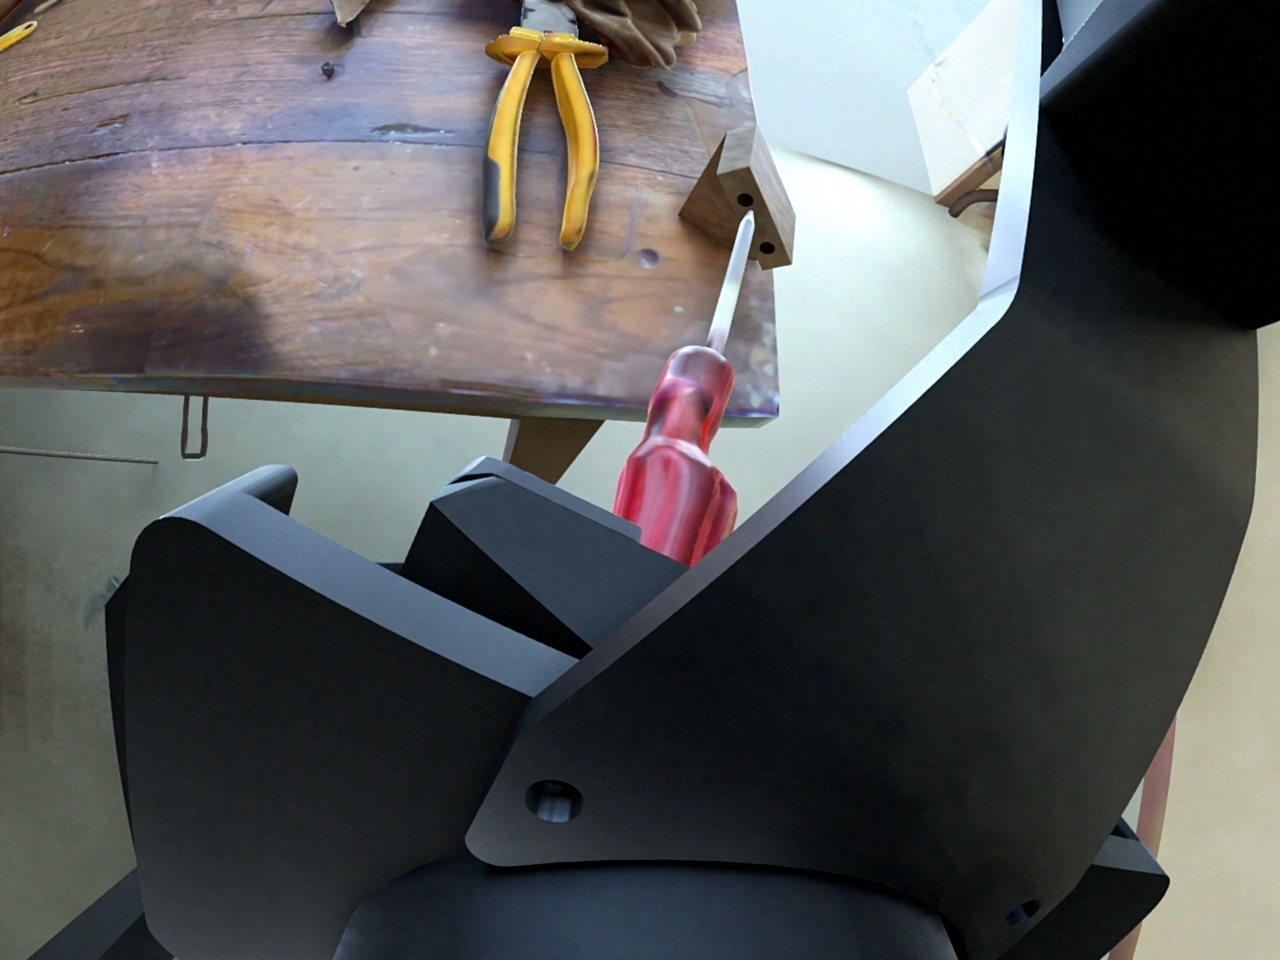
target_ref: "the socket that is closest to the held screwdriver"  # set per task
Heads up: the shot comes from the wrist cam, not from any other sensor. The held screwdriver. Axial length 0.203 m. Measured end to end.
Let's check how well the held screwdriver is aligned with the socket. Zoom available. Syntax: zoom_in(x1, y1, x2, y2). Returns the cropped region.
zoom_in(690, 160, 790, 260)
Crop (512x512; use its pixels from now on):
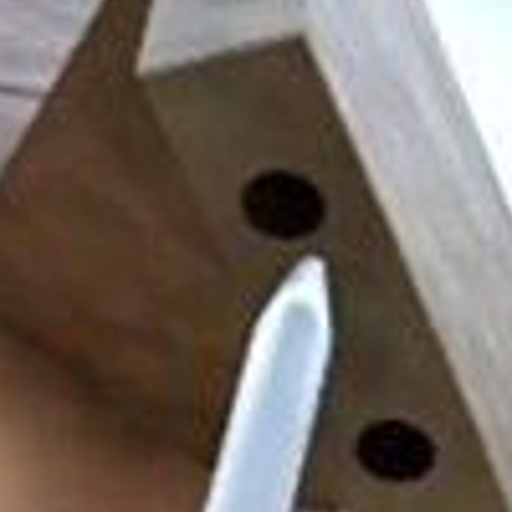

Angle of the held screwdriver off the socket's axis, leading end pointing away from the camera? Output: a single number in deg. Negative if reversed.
7

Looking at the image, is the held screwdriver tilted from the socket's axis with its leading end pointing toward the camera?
no

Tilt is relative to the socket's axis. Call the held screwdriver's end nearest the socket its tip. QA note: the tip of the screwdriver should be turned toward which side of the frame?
Left

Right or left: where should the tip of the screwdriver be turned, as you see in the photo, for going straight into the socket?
left

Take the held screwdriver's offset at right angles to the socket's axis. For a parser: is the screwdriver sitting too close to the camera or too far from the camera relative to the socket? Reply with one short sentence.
It is too far from the camera.

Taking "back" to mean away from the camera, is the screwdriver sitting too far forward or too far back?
too far back
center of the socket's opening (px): (283, 205)
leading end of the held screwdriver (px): (311, 269)
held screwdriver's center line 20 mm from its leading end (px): (274, 391)
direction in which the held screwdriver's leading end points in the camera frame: [0.27, -0.77, 0.59]
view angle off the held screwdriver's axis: 28 deg
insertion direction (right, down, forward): [0.21, -0.85, 0.49]
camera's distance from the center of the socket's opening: 26.3 cm
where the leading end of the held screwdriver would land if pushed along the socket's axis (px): (316, 236)
